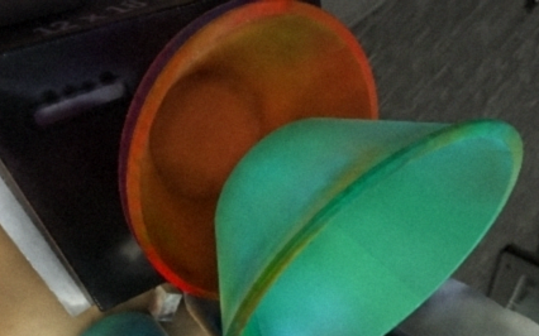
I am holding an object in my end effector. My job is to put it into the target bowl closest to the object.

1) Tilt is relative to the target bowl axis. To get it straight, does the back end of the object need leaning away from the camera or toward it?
Toward the camera
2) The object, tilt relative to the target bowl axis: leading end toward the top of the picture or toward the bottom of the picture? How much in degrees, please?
12 degrees up
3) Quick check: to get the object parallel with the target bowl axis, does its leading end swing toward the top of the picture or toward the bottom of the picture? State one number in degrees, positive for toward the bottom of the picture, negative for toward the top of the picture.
12
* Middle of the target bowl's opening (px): (271, 177)
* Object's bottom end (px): (282, 191)
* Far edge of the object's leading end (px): (319, 211)
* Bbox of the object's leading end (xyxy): [213, 116, 345, 250]
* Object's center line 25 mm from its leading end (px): (319, 231)
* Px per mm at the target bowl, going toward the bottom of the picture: 2.5
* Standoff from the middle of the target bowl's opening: 10 mm
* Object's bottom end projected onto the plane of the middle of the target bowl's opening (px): (268, 182)
